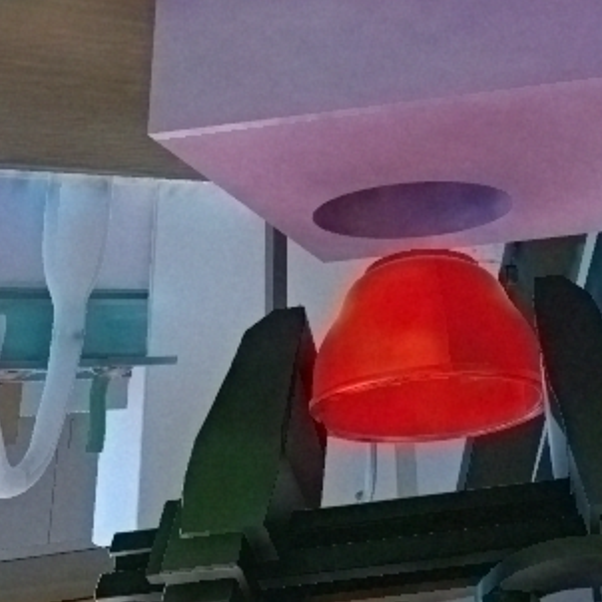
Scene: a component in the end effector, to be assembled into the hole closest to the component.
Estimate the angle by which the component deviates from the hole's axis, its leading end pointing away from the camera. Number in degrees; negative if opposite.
13
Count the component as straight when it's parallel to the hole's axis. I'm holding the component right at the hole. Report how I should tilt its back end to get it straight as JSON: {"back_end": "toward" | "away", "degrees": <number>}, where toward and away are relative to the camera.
{"back_end": "away", "degrees": 13}
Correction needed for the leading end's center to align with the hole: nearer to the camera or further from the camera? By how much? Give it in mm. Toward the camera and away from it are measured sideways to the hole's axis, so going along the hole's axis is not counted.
3.4 mm further
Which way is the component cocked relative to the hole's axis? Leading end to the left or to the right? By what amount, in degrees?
0°
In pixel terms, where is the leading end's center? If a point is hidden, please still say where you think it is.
(421, 274)
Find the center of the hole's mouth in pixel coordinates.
(414, 213)
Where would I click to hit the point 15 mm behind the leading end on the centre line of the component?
(426, 343)
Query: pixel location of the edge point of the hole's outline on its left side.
(313, 221)
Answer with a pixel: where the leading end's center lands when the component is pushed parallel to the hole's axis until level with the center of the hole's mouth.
(417, 208)
